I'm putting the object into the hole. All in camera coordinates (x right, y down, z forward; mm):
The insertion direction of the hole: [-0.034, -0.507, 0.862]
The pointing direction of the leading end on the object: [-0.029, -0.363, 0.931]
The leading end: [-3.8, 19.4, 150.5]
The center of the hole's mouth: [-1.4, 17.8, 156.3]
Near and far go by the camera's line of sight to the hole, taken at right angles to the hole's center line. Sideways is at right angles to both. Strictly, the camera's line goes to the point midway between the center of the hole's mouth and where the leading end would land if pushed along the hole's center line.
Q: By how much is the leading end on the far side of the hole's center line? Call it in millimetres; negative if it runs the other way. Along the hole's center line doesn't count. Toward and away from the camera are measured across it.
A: -1.6

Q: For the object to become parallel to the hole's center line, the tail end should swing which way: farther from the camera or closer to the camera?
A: Farther

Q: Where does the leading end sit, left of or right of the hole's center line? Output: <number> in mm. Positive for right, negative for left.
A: -2.5
